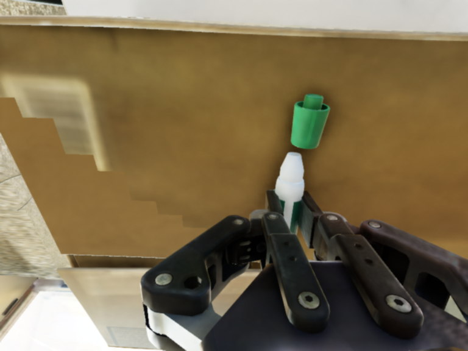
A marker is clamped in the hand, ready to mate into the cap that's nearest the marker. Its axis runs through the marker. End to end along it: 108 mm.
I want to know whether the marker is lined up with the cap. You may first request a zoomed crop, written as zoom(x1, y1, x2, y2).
zoom(240, 110, 340, 210)
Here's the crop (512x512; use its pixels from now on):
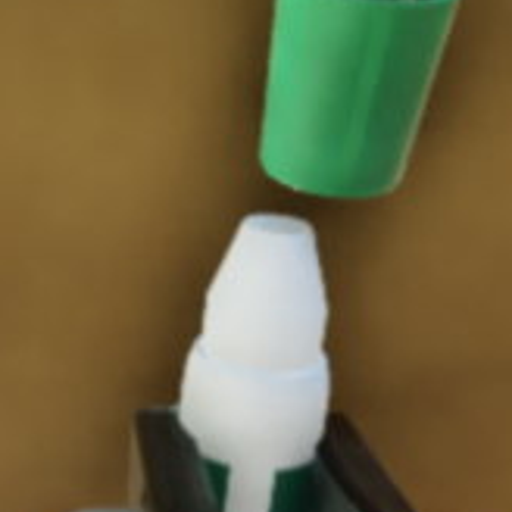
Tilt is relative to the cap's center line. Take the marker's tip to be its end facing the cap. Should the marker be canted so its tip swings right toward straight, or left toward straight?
Right
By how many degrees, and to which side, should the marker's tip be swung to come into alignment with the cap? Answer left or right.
3.1 degrees, right
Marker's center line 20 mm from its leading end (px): [256, 377]
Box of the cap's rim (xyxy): [266, 145, 392, 196]
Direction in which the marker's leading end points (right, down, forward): [0.04, -0.93, -0.38]
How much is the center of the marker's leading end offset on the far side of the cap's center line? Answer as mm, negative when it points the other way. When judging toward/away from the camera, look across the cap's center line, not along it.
-4.0
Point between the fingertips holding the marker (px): [232, 476]
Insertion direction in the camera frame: [0.05, -0.85, -0.52]
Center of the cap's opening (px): [328, 169]
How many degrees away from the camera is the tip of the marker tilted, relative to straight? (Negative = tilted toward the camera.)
8.6°
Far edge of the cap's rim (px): [332, 147]
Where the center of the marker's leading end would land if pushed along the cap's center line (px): [286, 175]
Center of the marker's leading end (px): [277, 224]
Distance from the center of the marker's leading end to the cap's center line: 6.0 mm
